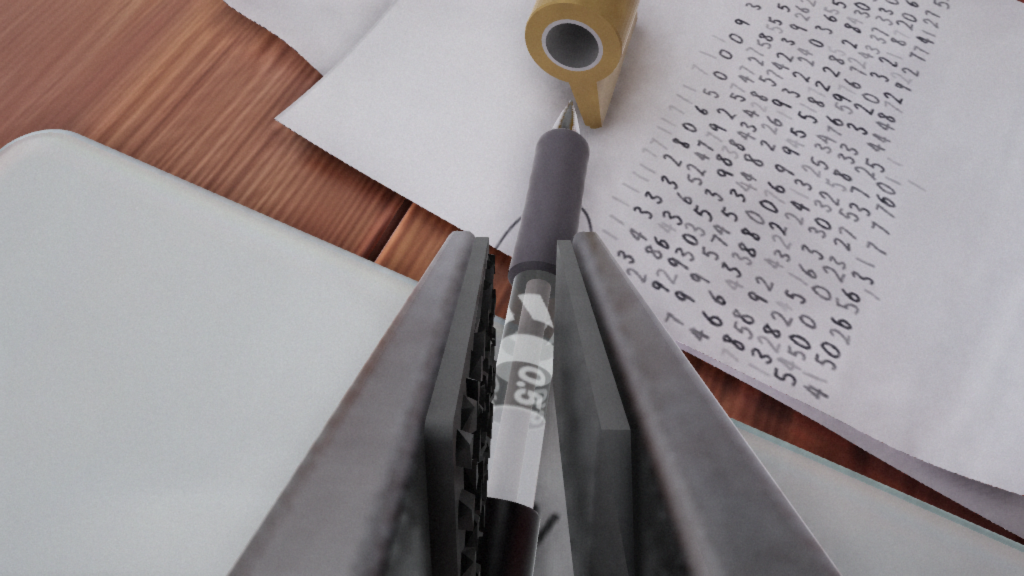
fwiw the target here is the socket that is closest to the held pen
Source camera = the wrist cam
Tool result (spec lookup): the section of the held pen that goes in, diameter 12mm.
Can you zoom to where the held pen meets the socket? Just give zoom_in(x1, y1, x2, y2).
zoom_in(400, 0, 720, 320)
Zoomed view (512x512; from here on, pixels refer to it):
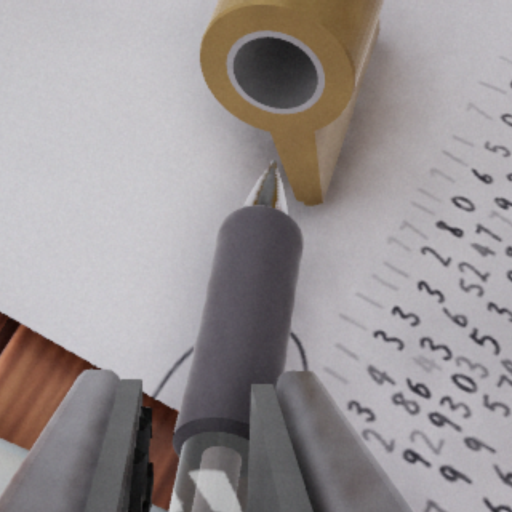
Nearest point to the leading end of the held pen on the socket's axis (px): [256, 123]
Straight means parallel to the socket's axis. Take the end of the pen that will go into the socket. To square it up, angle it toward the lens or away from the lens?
Toward the lens
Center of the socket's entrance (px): [275, 74]
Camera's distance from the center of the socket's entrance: 14.2 cm
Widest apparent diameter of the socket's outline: 88 px
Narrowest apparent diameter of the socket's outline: 68 px
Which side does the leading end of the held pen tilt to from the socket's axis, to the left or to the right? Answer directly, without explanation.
Left
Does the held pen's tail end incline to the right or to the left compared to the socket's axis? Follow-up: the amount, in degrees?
Right, 6°
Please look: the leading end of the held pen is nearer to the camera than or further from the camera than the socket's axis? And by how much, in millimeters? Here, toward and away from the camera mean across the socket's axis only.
Further, 6.0 mm
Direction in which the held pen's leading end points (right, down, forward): [0.17, -0.82, 0.55]
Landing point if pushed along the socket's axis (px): [291, 113]
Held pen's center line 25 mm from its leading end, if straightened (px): [223, 298]
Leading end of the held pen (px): [273, 161]
